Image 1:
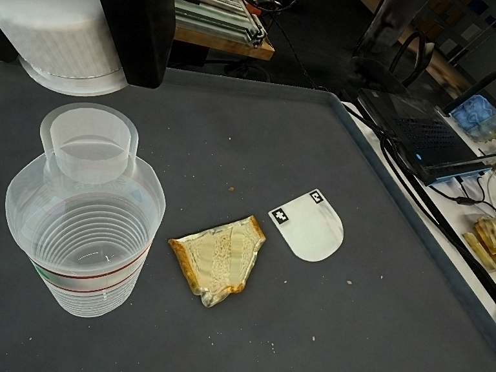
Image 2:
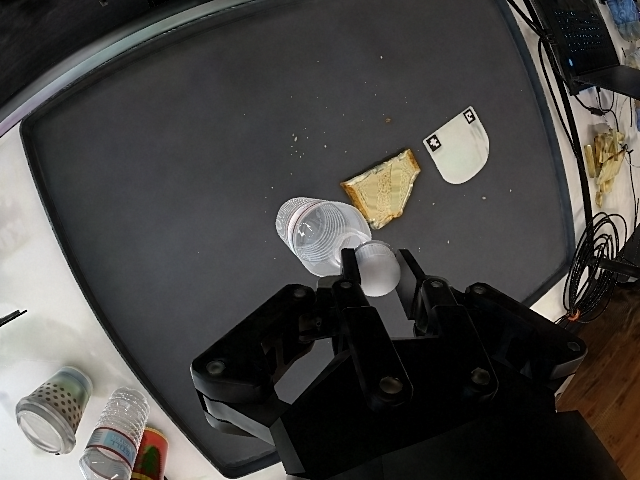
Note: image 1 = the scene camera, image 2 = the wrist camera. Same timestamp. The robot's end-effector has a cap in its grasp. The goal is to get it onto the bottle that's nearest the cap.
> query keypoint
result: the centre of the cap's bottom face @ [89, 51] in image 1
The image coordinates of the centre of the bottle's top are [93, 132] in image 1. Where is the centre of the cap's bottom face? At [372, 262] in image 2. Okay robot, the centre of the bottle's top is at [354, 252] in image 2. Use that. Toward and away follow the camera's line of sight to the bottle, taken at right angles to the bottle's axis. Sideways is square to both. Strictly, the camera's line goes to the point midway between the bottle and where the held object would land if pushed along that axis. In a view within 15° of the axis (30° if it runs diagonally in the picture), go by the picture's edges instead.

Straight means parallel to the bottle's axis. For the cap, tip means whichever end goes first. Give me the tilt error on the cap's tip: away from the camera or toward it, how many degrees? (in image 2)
Away from the camera, 6°

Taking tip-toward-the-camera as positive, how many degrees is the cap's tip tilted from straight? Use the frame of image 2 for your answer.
-6 degrees

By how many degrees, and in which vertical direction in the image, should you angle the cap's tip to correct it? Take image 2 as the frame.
18° down

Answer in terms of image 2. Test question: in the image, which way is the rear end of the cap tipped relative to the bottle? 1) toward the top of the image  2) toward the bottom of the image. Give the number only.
2
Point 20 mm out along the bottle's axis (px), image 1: [91, 81]
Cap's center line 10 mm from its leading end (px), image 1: [70, 9]
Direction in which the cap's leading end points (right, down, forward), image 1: [-0.19, 0.36, 0.91]
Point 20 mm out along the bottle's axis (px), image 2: [366, 258]
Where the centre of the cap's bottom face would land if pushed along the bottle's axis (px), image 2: [354, 252]
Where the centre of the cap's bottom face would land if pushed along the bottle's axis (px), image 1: [92, 133]
